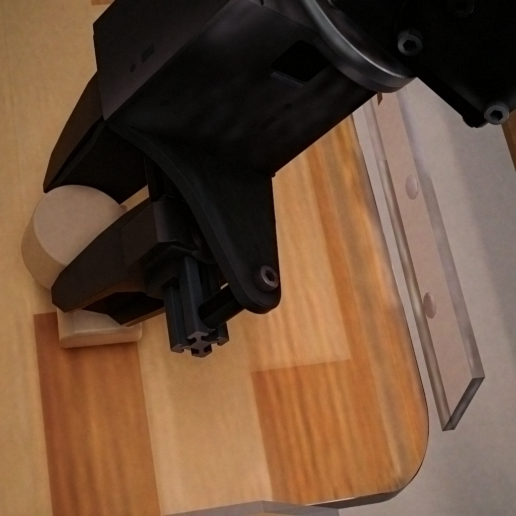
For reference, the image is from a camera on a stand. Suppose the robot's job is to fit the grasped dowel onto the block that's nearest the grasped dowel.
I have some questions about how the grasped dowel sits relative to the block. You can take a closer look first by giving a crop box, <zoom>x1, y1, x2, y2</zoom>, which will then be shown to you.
<zoom>0, 90, 280, 370</zoom>
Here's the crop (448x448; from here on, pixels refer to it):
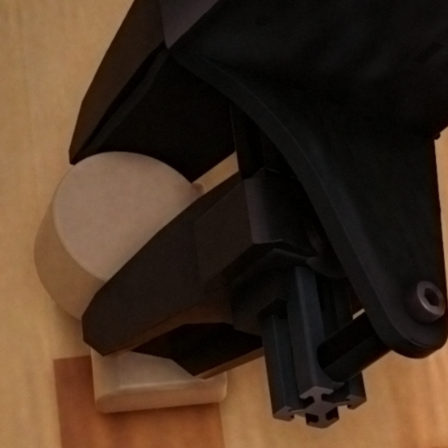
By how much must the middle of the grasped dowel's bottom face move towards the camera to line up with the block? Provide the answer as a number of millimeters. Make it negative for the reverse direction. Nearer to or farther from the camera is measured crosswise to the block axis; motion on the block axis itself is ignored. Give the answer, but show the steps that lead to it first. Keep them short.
Bottom at (111, 262), block at (155, 282)
Gap along the axis ≈ 10.2 mm
Pushed straight on, it lands at (113, 287)
Its miss has a component of 1.9 px closer to the camera
Scale that way ≈ 5.15 px/mm
Offset = 1.9 / 5.15 = 0.4 mm
Answer: -0.4
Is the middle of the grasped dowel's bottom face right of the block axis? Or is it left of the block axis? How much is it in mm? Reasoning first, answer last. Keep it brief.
Bottom at (111, 262), block at (155, 282)
Gap along the axis ≈ 10.2 mm
Pushed straight on, it lands at (113, 287)
Its miss has a component of 41.7 px left
Scale that way ≈ 5.73 px/mm
Offset = 41.7 / 5.73 = 7.3 mm
Answer: Left, 7.3 mm
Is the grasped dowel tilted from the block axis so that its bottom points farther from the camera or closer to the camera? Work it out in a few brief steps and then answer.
Bottom at (111, 262)
10 mm back along its center line: (127, 232)
If it were straight, that would be at (108, 236)
The difference has a component of 4.5 px farther from the camera
At about 5.4 px/mm, that's 4.5 / 5.4 = 0.8 mm
Its top leans asin(0.8 / 10) = 5° that way, so its bottom points closer to the camera
Answer: Closer
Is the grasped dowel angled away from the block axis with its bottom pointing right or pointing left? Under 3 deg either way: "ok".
Left
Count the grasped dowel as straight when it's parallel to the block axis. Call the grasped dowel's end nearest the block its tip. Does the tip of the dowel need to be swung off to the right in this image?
Yes.
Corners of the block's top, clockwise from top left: (86, 187), (202, 178), (226, 382), (104, 394)
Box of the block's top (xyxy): [86, 178, 226, 394]
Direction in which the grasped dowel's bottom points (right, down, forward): [-0.40, 0.50, 0.77]
